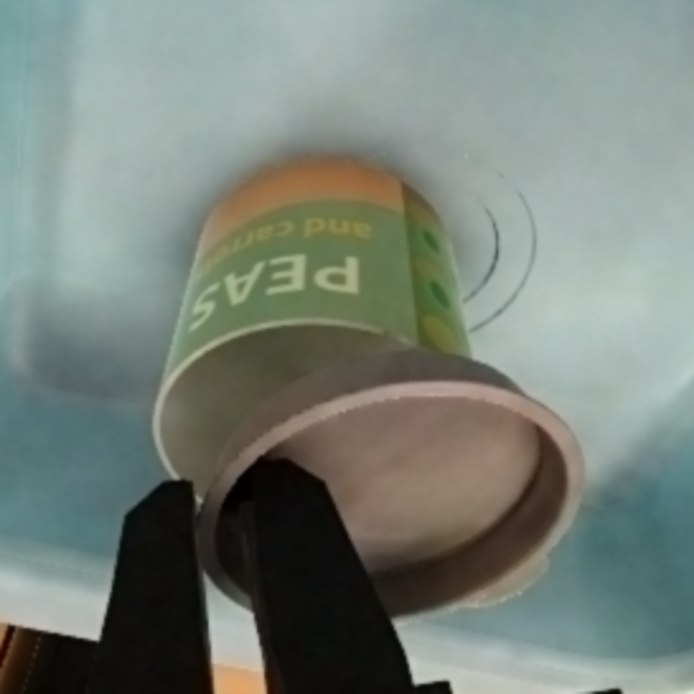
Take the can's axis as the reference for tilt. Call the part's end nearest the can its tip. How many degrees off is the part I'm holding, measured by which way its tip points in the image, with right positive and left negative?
-11.3°
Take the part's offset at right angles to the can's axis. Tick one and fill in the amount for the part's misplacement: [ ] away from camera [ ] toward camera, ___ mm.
Toward camera, 1 mm
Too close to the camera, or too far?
Too close.
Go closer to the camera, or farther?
Farther.
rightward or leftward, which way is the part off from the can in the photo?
rightward
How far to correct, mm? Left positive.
11 mm
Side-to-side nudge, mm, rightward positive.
-11 mm
